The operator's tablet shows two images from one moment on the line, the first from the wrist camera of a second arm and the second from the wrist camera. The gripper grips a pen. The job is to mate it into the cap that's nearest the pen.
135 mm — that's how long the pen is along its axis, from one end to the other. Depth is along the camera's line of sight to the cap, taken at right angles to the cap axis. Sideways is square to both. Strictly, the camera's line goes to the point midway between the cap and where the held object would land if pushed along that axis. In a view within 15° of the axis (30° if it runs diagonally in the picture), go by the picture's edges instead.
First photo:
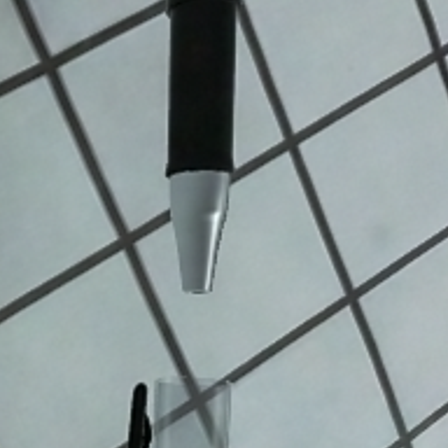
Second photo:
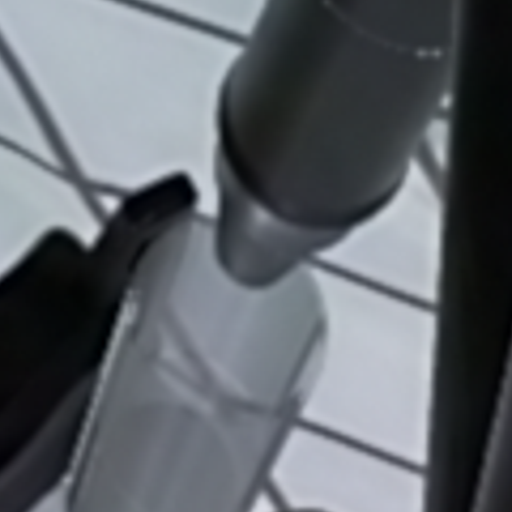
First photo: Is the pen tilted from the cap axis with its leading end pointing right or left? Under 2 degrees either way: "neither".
neither

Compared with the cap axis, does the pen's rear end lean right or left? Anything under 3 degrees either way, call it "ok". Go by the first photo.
ok
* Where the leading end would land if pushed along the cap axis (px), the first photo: (192, 381)

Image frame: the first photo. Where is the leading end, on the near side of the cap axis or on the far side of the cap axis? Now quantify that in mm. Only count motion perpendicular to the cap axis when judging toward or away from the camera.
0 mm

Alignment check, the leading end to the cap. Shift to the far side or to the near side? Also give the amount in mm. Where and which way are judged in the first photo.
0 mm
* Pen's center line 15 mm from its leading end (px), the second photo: (309, 135)
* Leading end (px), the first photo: (196, 293)
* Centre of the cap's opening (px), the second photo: (229, 318)
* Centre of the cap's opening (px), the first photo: (192, 381)
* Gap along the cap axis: 12 mm

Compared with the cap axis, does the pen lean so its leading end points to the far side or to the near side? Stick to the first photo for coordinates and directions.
Near side
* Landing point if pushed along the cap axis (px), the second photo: (223, 320)
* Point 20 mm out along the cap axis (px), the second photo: (278, 195)
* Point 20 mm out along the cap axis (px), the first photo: (199, 228)
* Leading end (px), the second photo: (250, 251)

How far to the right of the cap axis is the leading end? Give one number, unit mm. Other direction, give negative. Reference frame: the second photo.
0

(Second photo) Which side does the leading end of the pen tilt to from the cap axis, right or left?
Left

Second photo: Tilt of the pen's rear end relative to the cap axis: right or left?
Right
